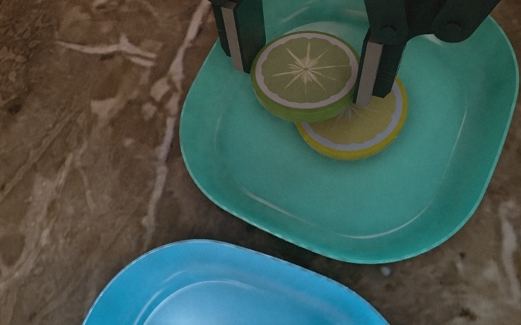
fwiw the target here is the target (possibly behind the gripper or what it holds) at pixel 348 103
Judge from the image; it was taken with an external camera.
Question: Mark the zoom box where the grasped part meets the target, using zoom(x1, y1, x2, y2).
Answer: zoom(160, 0, 480, 320)
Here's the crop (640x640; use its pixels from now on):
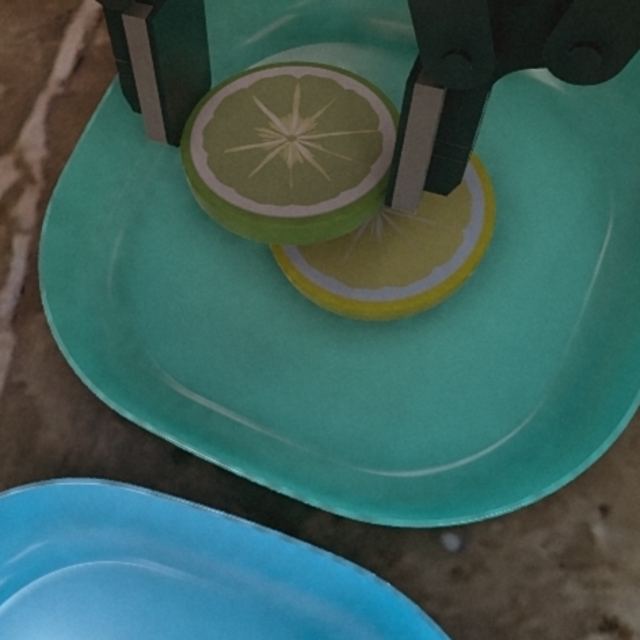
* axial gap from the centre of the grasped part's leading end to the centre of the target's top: 5 mm
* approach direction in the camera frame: [0.20, 0.35, 0.92]
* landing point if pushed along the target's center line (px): [293, 174]
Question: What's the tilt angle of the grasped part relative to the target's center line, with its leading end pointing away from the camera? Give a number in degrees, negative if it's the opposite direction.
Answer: -10.4
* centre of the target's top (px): [376, 206]
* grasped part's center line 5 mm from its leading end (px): [291, 147]
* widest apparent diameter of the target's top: 233 px
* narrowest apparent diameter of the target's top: 200 px
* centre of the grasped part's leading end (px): [291, 163]
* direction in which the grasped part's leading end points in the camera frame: [0.10, 0.52, 0.85]
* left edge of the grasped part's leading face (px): [187, 168]
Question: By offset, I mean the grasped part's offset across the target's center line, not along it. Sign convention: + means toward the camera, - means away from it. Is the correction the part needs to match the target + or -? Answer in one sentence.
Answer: The correction is +.
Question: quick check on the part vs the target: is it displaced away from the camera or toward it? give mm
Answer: away from the camera, 11 mm
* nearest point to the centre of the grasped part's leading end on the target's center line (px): [376, 195]
